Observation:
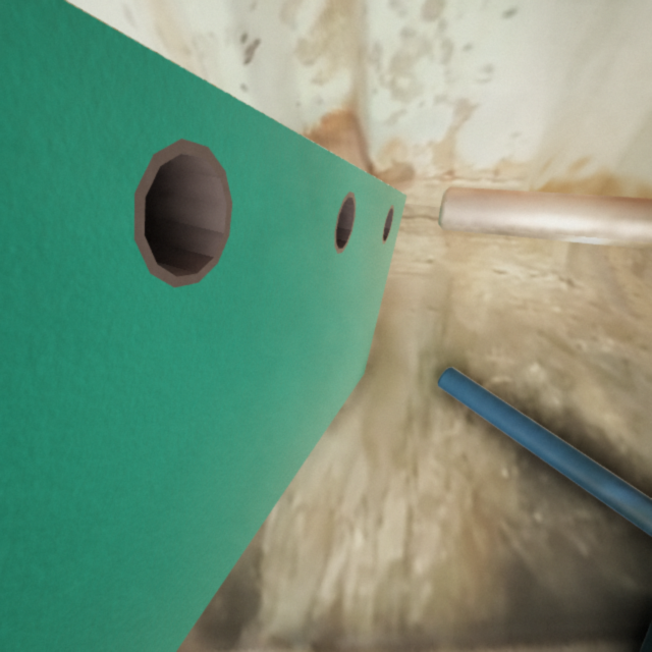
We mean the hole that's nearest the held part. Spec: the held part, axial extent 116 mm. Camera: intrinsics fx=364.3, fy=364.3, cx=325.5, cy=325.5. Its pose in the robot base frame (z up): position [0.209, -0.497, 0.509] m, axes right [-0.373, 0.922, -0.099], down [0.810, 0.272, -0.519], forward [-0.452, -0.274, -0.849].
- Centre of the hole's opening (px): (345, 223)
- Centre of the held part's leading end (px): (441, 208)
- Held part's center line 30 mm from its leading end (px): (584, 219)
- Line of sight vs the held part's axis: 86.3 degrees
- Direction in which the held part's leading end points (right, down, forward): [-0.93, -0.18, 0.31]
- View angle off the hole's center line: 73.2 degrees
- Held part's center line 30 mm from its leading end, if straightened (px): (579, 233)
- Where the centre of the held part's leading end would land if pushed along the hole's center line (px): (352, 192)
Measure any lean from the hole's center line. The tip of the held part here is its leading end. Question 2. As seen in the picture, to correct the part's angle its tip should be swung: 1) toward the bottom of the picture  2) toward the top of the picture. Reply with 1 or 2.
2
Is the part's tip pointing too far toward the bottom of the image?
Yes
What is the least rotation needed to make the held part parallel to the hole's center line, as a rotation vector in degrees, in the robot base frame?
[-4, 0, -4]
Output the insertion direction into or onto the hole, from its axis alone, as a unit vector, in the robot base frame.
[0.00, -1.00, 0.00]
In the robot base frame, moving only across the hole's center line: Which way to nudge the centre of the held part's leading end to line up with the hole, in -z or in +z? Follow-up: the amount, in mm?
-z, 5.6 mm
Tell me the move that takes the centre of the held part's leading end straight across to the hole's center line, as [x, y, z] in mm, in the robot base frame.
[5.7, 0.0, -5.6]
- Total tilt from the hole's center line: 5.8 degrees
